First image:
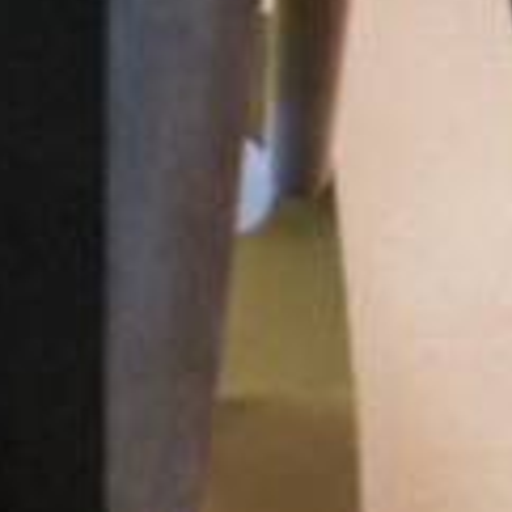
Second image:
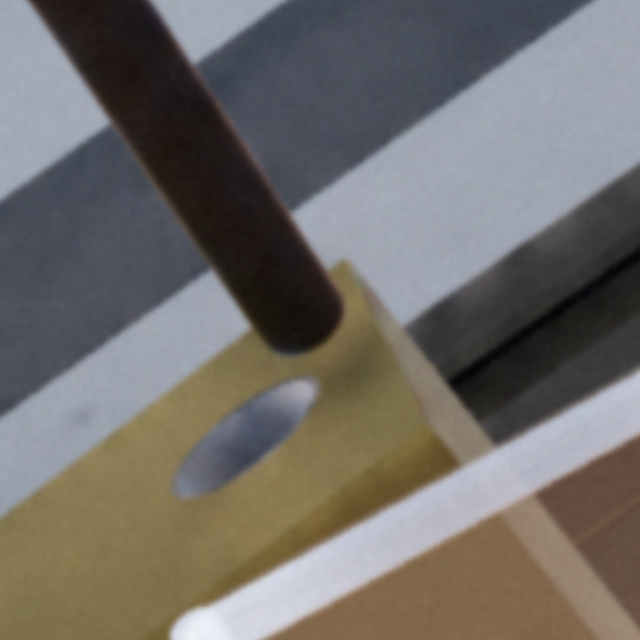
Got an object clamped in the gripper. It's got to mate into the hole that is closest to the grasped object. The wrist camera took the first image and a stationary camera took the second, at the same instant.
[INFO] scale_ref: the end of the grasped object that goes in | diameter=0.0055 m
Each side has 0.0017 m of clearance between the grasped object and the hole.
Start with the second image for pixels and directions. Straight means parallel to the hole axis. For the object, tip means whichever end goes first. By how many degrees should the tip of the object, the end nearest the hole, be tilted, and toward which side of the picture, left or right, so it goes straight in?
4° to the right
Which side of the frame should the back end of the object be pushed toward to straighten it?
Left
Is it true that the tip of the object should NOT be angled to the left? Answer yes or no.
yes
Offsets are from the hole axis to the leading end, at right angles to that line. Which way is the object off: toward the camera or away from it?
Toward the camera, 1.8 mm.
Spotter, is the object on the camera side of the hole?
Yes
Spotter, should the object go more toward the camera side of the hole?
No
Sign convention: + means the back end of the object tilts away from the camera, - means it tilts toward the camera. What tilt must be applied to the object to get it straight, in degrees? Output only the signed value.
+2
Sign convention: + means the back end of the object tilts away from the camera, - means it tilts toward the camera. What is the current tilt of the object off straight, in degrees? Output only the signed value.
-2
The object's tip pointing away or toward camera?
away
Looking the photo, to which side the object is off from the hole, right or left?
Right
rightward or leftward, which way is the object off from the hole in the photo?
rightward
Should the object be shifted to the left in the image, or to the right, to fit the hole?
It should be shifted to the left.
